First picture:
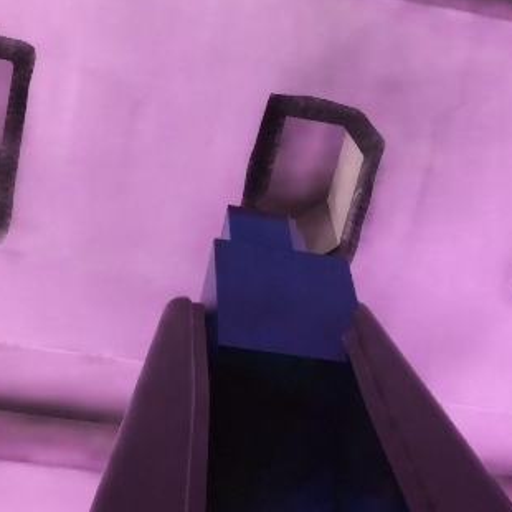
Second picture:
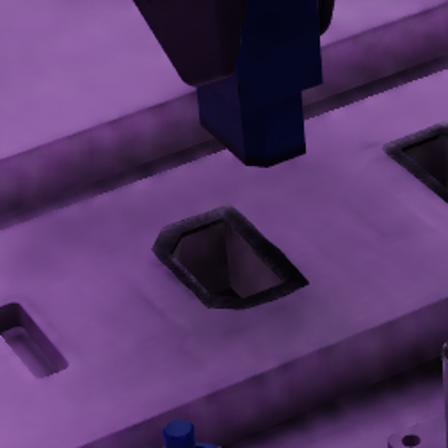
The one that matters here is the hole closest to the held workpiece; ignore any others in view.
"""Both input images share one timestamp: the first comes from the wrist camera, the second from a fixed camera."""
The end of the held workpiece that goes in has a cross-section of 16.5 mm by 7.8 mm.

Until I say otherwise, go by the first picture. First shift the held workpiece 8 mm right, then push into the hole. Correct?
Yes. It's already straight, so go ahead.
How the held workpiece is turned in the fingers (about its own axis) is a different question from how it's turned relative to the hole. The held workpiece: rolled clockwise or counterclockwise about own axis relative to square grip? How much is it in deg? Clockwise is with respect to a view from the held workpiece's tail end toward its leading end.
clockwise, 9°
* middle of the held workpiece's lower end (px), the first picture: (250, 284)
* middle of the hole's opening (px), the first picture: (309, 197)
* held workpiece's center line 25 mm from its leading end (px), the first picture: (266, 454)
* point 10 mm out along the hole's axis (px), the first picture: (320, 243)
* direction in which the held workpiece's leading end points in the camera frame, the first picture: [-0.09, -0.41, 0.91]
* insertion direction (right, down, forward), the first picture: [-0.10, -0.41, 0.91]
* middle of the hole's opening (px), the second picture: (222, 261)
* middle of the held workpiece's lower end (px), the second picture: (249, 135)
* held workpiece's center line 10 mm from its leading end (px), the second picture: (242, 68)
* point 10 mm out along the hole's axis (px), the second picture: (214, 197)
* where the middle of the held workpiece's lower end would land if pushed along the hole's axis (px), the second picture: (259, 234)
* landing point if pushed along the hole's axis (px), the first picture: (242, 207)
